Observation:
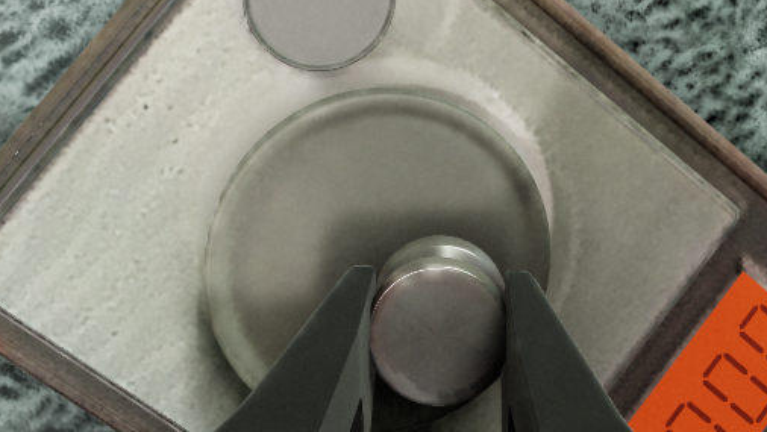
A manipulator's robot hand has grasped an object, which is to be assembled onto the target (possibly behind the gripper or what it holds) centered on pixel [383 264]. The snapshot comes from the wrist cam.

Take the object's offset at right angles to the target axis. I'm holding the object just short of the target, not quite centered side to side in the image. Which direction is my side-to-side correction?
Leftward.
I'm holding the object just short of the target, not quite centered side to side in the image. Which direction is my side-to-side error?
Rightward.
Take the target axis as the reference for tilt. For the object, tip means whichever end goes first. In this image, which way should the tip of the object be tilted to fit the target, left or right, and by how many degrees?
Left, 11 degrees
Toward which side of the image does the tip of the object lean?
Right
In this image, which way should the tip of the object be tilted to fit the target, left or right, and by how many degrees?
Left, 11 degrees
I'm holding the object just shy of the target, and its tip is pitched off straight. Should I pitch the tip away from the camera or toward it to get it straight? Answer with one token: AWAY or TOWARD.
TOWARD
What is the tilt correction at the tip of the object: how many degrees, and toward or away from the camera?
5° toward the camera
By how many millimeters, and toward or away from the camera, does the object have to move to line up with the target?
5.8 mm toward the camera.
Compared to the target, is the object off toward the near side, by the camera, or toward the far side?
Toward the far side, 5.8 mm.
